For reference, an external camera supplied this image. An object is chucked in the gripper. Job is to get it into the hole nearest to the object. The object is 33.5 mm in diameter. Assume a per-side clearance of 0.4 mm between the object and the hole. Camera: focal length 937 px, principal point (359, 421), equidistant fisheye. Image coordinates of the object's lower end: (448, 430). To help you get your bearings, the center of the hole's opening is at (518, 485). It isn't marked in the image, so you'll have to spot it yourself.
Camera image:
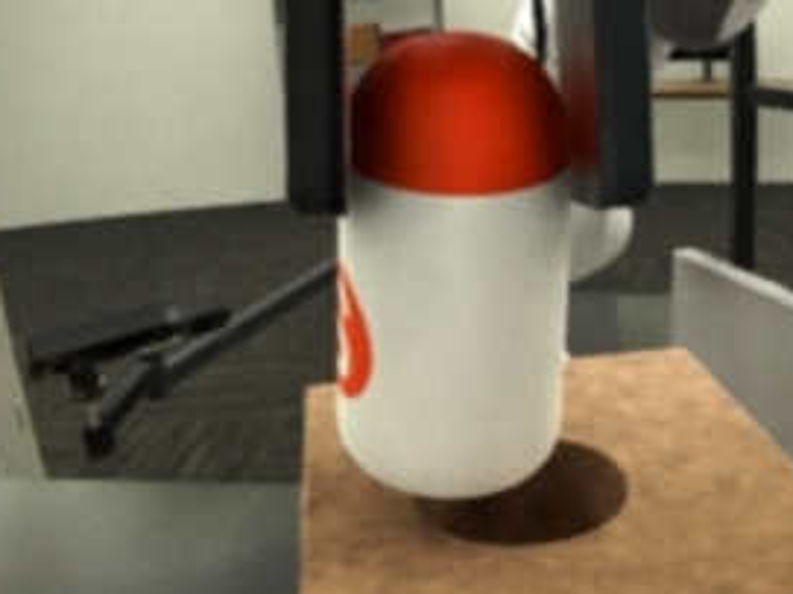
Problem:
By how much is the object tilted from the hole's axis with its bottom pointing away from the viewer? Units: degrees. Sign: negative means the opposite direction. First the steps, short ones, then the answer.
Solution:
If it were straight, the object would be seen about 64° from end-on
It's seen about 50° from end-on
Its rear end leans 64 - 50 = 14° toward the viewer, so its bottom points away from the viewer
Answer: +14
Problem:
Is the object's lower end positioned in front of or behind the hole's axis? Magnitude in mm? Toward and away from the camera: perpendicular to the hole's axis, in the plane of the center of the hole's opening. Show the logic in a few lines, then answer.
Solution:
Bottom at (448, 430), hole at (518, 485)
Gap along the axis ≈ 9.4 mm
Pushed straight in, it lands at (451, 484)
Its miss has a component of 4.8 px away from the viewer
Scale that way ≈ 3.14 px/mm
Offset = 4.8 / 3.14 = 1.5 mm
Answer: behind, 1.5 mm
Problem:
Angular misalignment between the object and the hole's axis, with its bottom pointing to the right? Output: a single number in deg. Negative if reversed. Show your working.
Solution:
Bottom at (448, 430)
50 mm back along its center line: (456, 120)
If it were straight, that would be at (422, 98)
The difference has a component of 33.9 px to the right
At about 7.73 px/mm, that's 33.9 / 7.73 = 4.4 mm
Its rear end leans asin(4.4 / 50) = 5° that way, so its bottom points to the left
Answer: -5
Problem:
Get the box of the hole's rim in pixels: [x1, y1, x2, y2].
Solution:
[409, 436, 628, 546]
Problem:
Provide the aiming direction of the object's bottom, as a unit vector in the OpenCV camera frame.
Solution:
[0.03, 0.77, 0.64]
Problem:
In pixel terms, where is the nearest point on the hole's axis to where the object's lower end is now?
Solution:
(517, 431)
